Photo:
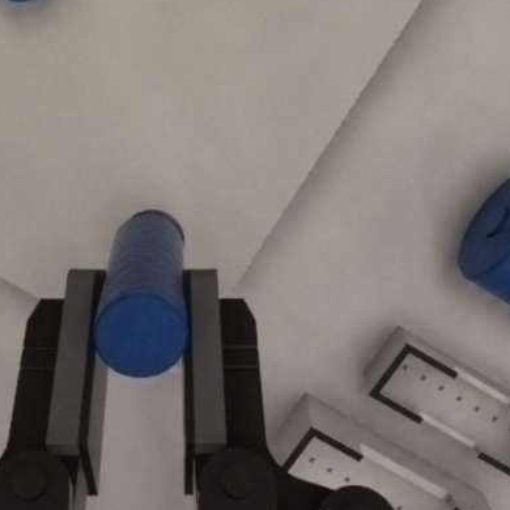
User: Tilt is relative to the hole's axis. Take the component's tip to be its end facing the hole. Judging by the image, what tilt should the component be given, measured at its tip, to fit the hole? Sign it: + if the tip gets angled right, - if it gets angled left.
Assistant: 4°
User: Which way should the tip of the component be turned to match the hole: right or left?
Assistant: Right
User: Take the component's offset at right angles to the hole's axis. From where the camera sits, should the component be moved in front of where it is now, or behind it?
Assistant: behind
